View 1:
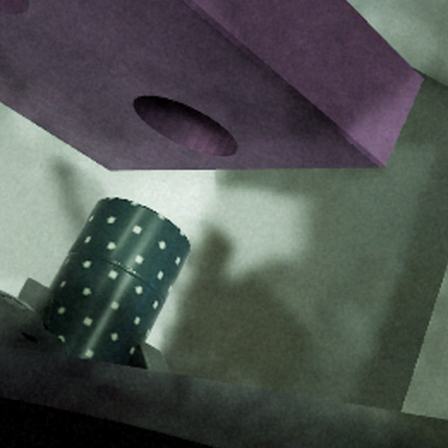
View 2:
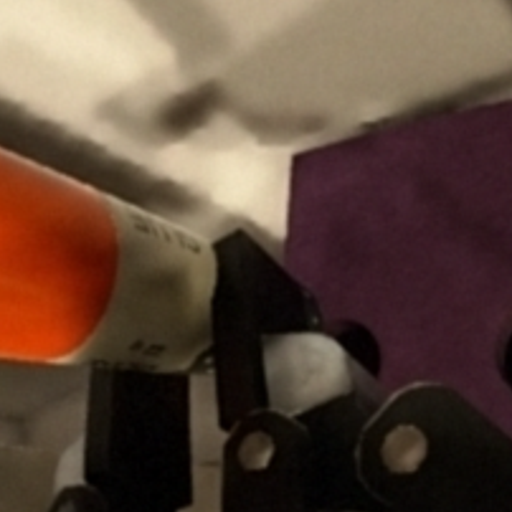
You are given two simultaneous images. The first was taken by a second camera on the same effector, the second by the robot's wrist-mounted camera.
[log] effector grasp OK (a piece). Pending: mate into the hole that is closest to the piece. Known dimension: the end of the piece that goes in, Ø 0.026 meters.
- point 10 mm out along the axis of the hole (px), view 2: (317, 357)
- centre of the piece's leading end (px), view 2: (276, 328)
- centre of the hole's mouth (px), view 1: (185, 127)
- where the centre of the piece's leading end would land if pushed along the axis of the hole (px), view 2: (325, 351)
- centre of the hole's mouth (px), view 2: (335, 365)
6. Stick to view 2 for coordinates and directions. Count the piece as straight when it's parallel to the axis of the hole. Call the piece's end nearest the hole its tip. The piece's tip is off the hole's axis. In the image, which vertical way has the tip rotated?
Up
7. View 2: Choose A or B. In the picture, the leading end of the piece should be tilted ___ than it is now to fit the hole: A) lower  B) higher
A
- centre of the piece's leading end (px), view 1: (143, 227)
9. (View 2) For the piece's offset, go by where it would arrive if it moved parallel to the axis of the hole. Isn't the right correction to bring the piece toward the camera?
Yes
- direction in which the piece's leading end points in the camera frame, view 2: [0.44, 0.13, 0.89]
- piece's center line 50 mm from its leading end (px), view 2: (147, 296)
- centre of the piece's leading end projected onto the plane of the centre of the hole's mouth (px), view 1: (186, 136)
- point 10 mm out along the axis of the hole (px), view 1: (167, 165)
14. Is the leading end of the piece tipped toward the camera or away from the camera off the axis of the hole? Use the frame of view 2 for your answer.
away
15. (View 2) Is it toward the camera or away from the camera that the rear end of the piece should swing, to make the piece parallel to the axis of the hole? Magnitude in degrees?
away, 10°
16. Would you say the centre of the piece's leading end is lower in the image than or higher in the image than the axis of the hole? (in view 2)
higher
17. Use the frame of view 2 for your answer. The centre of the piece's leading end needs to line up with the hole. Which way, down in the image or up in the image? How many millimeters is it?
down, 2.4 mm
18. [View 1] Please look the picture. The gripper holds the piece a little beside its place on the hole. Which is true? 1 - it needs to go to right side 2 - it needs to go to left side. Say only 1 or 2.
2
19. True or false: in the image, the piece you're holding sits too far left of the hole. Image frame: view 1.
False
